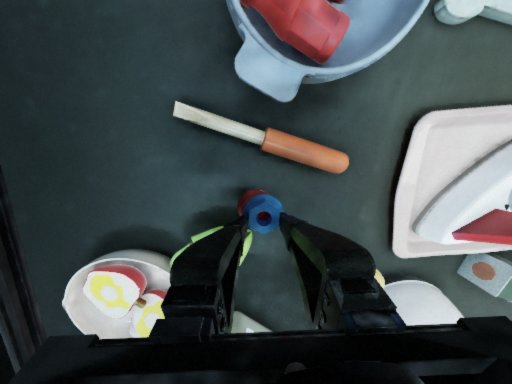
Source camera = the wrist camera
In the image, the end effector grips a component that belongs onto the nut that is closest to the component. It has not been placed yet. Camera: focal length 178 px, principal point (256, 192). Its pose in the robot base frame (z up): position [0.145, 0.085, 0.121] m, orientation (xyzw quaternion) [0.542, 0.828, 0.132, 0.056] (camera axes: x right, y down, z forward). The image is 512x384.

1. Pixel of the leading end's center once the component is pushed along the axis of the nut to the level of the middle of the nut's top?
(263, 212)
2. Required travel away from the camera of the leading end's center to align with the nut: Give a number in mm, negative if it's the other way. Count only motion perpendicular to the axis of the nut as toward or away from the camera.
-1
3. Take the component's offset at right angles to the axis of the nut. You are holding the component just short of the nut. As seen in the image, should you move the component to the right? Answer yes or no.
No
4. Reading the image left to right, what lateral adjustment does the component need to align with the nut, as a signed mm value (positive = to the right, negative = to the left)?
-6 mm
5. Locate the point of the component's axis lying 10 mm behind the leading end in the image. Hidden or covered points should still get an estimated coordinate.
(263, 217)
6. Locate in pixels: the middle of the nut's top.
(256, 212)
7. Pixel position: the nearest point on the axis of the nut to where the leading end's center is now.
(256, 213)
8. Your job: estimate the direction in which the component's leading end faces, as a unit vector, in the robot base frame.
[0.04, 0.06, -1.00]
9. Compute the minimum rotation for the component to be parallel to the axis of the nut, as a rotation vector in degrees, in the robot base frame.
[-3, 2, 0]
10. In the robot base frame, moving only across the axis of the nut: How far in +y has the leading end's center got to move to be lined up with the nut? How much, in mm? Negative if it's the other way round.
-5
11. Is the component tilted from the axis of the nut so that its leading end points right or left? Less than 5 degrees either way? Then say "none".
none
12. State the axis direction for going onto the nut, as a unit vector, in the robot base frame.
[0.00, 0.00, -1.00]
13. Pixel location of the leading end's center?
(263, 213)
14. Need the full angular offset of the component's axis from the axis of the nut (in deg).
4
